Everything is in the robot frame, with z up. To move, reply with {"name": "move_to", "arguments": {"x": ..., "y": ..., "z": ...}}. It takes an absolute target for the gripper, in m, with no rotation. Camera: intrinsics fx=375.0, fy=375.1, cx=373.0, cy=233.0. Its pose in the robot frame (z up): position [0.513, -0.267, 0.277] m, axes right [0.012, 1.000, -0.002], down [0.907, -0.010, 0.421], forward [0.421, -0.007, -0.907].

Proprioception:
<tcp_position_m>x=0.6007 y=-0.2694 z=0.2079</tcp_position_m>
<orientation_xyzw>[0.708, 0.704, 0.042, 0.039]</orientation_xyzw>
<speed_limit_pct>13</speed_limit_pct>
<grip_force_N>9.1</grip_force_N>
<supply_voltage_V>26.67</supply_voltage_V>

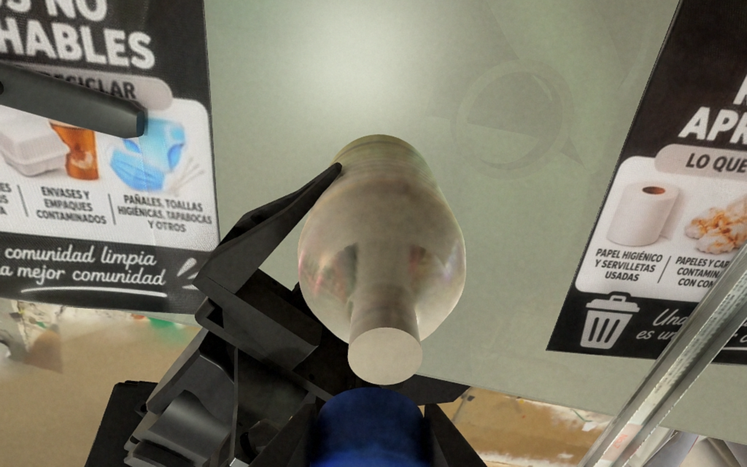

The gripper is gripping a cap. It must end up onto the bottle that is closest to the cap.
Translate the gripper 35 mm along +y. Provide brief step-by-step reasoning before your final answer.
Now at x=0.6007 y=-0.2694 z=0.2079
Move by x=0.0000 y=0.0350 z=0.0000
x: 0.6007 + 0.0000 = 0.6007
y: -0.2694 + 0.0350 = -0.2344
z: 0.2079 + 0.0000 = 0.2079
So: {"name": "move_to", "arguments": {"x": 0.6007, "y": -0.2344, "z": 0.2079}}
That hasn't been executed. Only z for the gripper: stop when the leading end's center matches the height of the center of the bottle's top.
{"name": "move_to", "arguments": {"x": 0.6007, "y": -0.2694, "z": 0.1833}}
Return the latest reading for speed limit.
13%
